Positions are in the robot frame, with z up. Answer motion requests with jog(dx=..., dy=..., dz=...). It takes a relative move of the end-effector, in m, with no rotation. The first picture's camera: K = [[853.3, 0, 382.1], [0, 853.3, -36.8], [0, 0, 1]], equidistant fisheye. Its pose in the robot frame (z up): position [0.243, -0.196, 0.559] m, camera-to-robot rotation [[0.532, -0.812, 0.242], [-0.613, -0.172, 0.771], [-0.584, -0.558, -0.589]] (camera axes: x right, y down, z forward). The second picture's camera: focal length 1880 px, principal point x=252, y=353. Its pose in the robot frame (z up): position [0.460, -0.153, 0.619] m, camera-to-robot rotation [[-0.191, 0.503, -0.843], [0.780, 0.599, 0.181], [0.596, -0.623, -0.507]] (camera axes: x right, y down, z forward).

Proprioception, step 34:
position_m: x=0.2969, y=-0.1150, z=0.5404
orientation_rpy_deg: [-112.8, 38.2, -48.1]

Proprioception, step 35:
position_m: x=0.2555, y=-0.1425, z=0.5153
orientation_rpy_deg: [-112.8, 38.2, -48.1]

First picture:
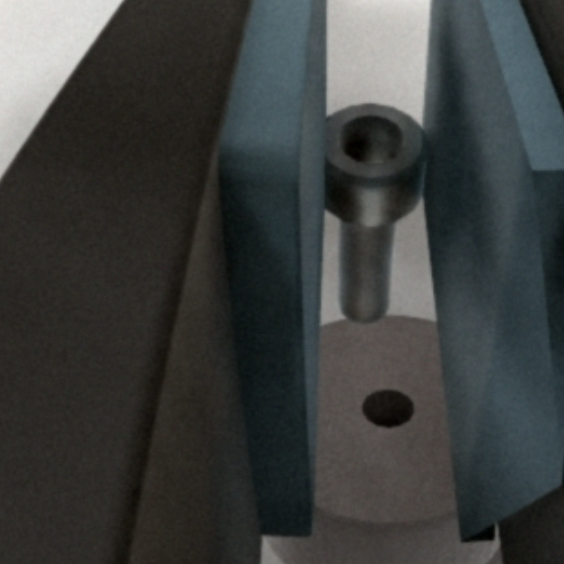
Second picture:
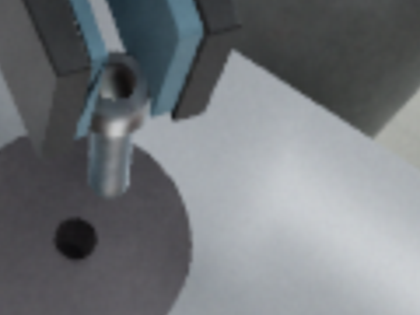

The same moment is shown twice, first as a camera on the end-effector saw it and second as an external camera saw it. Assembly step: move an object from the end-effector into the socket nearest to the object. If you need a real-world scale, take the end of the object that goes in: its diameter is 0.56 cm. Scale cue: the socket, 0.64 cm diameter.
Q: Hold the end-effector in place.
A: jog(dx=0.0000, dy=0.0000, dz=0.0000)

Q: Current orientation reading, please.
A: [-112.8, 38.2, -48.1]

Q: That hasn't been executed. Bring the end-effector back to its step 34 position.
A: jog(dx=0.0414, dy=0.0275, dz=0.0251)

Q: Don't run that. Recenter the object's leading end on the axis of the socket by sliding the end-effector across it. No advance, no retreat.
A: jog(dx=0.0030, dy=0.0001, dz=-0.0029)
